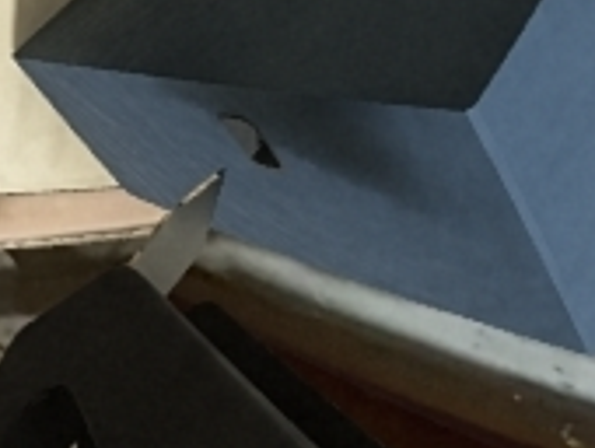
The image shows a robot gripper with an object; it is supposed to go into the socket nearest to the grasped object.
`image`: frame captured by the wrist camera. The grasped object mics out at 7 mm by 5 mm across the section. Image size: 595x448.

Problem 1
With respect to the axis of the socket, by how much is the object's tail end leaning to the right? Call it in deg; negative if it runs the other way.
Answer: 6.1
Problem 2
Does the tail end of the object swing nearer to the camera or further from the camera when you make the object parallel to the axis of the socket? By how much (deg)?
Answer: 1.8° further
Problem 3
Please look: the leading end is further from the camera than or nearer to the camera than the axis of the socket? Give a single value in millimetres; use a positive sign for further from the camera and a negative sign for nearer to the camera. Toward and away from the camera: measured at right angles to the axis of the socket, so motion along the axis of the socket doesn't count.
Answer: -5.8
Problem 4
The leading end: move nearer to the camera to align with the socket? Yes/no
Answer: No
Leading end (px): [224, 169]
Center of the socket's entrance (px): [251, 143]
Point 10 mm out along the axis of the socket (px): [196, 206]
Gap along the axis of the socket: 6.4 mm
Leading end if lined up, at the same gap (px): [216, 183]
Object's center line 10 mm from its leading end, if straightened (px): [162, 238]
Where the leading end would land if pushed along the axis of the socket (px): [261, 127]
